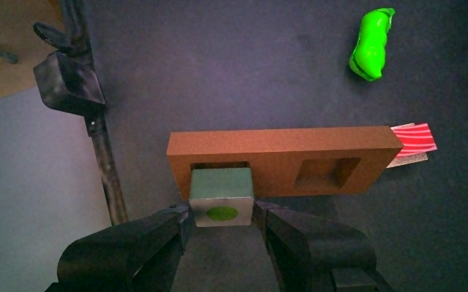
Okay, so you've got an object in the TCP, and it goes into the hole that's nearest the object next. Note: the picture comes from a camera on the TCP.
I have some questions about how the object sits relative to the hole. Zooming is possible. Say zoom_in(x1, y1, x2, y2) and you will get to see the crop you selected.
zoom_in(170, 130, 280, 240)
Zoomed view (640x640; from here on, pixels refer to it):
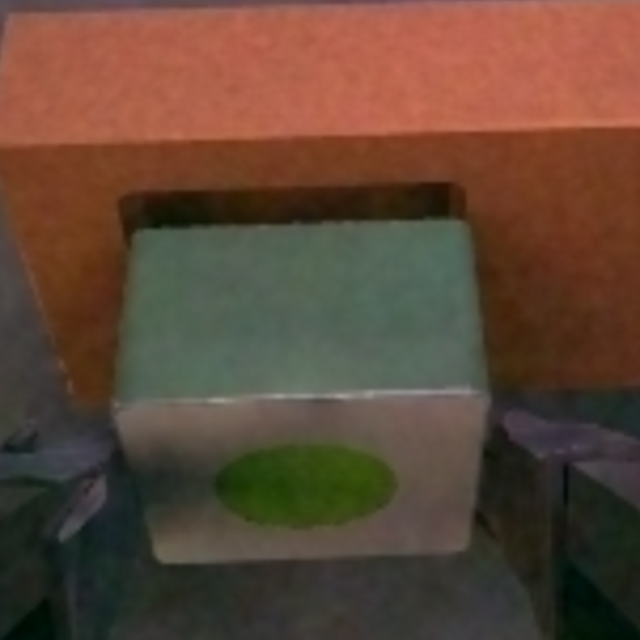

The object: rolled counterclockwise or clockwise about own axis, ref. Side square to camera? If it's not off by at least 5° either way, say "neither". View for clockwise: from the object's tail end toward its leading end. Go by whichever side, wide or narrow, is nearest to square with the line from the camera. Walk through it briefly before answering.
Across its leading end, its midline runs from (149, 322) to (462, 311)
Square to the camera, that would run from (149, 319) to (462, 314)
So it's rolled about 2° counterclockwise
Answer: neither

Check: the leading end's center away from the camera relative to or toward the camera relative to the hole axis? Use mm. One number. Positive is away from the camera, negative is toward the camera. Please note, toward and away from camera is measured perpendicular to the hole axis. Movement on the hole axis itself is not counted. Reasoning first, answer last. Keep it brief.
Leading end at (306, 317), hole at (299, 287)
Gap along the axis ≈ 3.2 mm
Pushed straight in, it lands at (306, 294)
Its miss has a component of 7.2 px away from the camera
Scale that way ≈ 4.68 px/mm
Offset = 7.2 / 4.68 = 1.5 mm
Answer: 1.5

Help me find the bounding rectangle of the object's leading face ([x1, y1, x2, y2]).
[127, 215, 471, 402]

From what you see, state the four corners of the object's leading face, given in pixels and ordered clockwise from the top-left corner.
(127, 226), (471, 215), (455, 391), (168, 402)

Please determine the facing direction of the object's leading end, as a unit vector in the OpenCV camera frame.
[-0.04, -0.73, 0.68]
